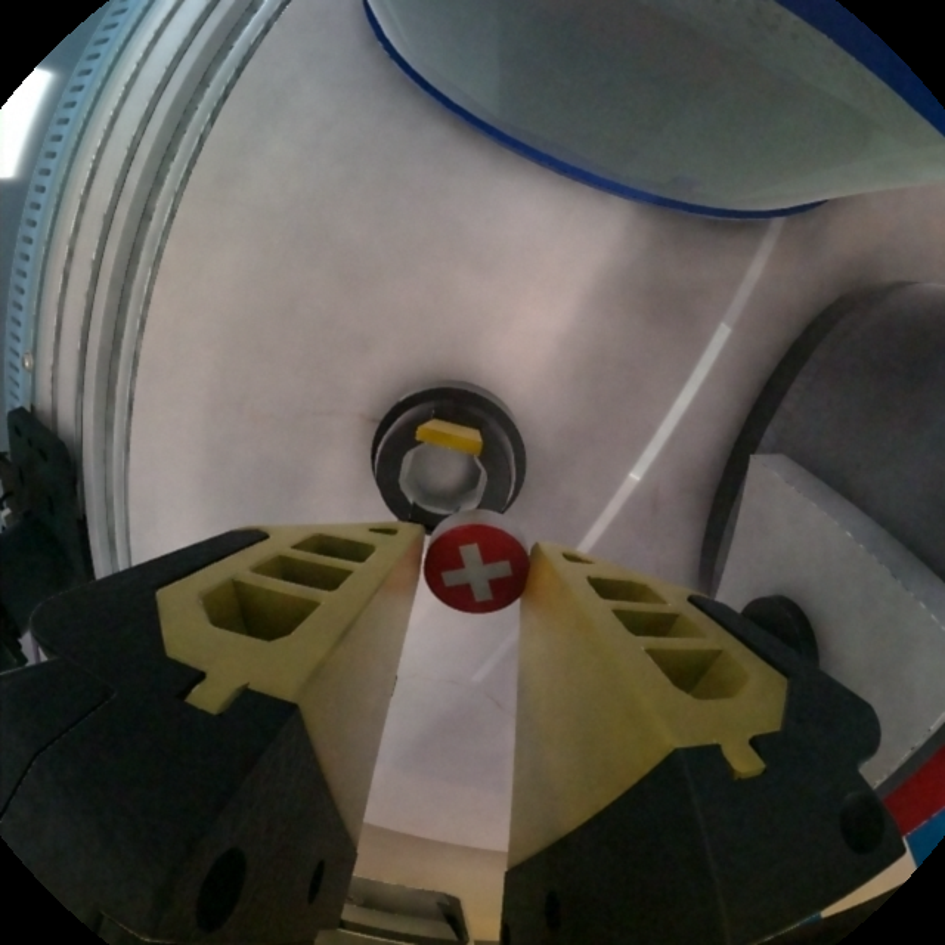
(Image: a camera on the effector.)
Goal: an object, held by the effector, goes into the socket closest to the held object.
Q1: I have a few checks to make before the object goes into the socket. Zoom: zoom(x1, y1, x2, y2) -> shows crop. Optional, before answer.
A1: zoom(400, 360, 690, 650)
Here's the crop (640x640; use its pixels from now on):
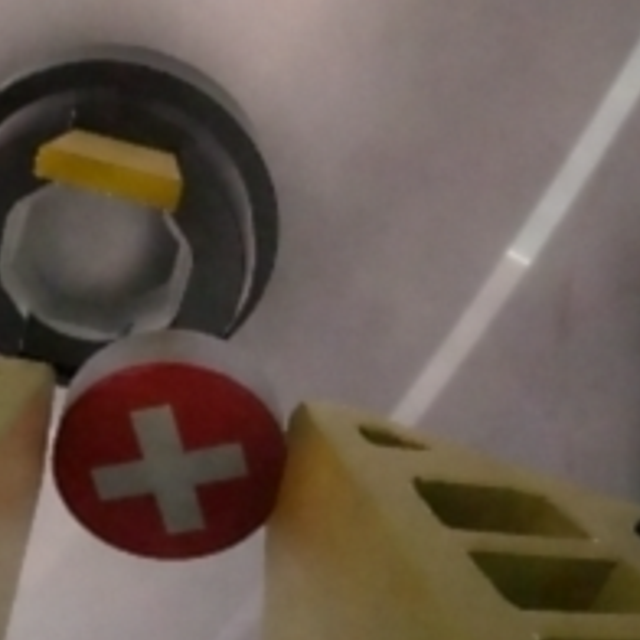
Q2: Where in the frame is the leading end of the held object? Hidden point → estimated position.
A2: x=172, y=427
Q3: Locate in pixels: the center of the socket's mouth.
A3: x=90, y=278
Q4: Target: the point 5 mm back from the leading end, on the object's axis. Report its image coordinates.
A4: x=170, y=454
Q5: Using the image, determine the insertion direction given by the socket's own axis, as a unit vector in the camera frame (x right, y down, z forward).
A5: [0.06, -0.40, 0.92]
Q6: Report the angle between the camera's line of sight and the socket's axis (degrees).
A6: 26°
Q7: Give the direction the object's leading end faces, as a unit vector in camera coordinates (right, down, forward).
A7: [0.05, -0.35, 0.94]
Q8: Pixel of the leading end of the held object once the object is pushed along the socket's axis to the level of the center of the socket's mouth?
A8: x=185, y=270
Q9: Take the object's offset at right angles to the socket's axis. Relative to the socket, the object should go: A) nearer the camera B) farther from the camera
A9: B
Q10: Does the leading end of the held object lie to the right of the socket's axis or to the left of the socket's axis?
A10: right
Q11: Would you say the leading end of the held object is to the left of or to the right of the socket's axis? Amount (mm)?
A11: right, 12.5 mm
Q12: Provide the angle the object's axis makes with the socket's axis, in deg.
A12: 3°
